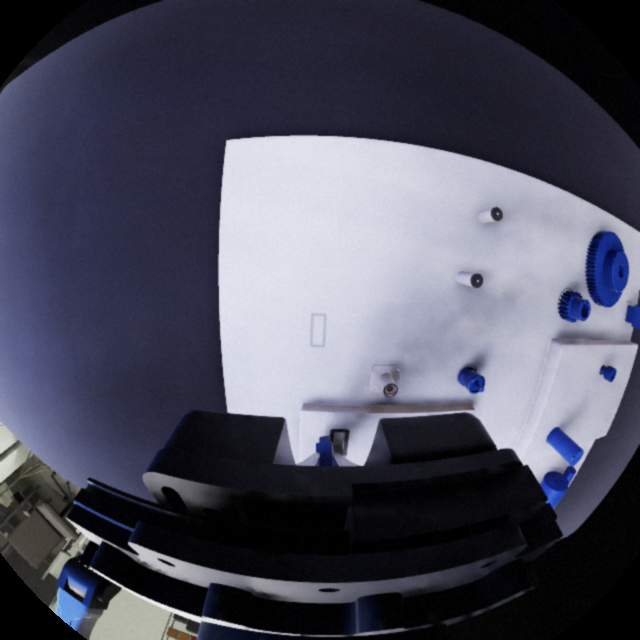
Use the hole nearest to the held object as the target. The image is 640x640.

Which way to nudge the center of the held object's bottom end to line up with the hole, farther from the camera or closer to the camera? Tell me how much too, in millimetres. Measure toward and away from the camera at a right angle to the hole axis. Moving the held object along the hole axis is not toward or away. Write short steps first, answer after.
Leading end at (326, 448), hole at (338, 443)
Gap along the axis ≈ 4.7 mm
Pushed straight in, it lands at (326, 443)
Its miss has a component of 0.6 px closer to the camera
Scale that way ≈ 1.16 px/mm
Offset = 0.6 / 1.16 = 0.5 mm
Answer: farther, 0.5 mm

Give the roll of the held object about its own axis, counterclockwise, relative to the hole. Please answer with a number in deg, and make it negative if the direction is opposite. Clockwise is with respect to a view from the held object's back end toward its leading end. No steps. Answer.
12

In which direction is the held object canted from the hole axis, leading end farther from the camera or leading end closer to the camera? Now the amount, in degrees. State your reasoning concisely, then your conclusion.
If it were straight, the held object would be seen about 40° from end-on
It's seen about 33° from end-on
Its back end leans 40 - 33 = 7° closer to the camera, so its leading end points farther from the camera
Answer: farther, 7 degrees

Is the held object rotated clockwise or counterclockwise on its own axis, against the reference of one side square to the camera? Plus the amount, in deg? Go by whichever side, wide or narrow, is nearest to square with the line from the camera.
counterclockwise, 10 degrees

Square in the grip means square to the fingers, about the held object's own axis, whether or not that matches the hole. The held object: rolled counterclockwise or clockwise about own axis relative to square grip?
counterclockwise
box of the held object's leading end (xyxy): [319, 435, 333, 460]
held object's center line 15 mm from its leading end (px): (326, 461)
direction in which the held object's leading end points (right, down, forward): [0.04, -0.10, 0.99]
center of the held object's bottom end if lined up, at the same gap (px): (338, 448)
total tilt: 8 degrees
